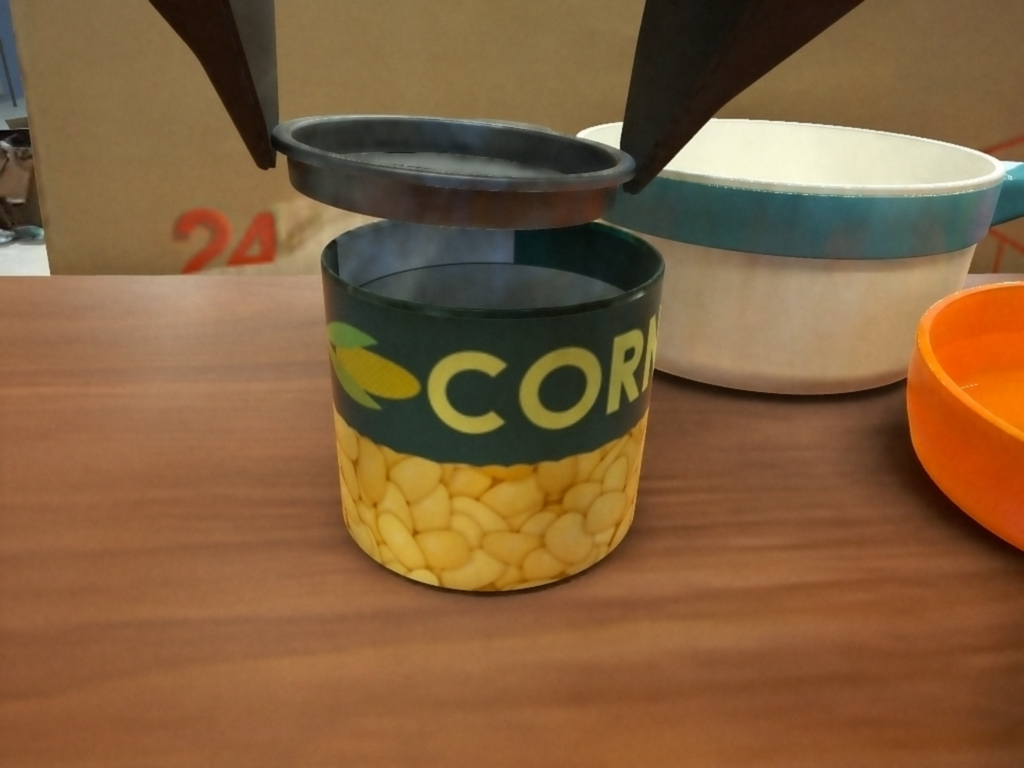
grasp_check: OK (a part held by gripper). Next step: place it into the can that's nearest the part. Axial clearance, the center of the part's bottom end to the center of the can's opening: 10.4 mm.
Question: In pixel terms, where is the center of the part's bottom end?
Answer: [455, 188]
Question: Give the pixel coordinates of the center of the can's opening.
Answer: [493, 250]
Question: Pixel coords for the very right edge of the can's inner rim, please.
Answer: [658, 252]
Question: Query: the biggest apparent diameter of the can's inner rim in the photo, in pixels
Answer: 331 px
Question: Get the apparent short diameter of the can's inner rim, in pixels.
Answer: 97 px
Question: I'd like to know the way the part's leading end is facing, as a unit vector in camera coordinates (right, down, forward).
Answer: [-0.09, 0.90, 0.43]
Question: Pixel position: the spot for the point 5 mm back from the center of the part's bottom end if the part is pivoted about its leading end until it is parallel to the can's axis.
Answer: [455, 160]
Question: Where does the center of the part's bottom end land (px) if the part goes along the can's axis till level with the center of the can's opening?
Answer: [456, 242]
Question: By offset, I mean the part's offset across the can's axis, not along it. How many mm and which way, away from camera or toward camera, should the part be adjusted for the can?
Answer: 5 mm toward the camera.
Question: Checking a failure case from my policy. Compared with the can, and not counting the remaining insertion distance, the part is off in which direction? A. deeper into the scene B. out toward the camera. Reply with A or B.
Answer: A
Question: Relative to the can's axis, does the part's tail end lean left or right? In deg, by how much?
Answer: right, 4°
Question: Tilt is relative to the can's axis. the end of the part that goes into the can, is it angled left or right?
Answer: left
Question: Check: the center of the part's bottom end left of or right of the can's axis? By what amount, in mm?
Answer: left, 7 mm
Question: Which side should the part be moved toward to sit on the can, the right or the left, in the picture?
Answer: right
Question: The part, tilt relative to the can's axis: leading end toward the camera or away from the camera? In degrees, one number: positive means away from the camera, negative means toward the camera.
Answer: -1
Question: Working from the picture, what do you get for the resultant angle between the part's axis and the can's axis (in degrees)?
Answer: 4°
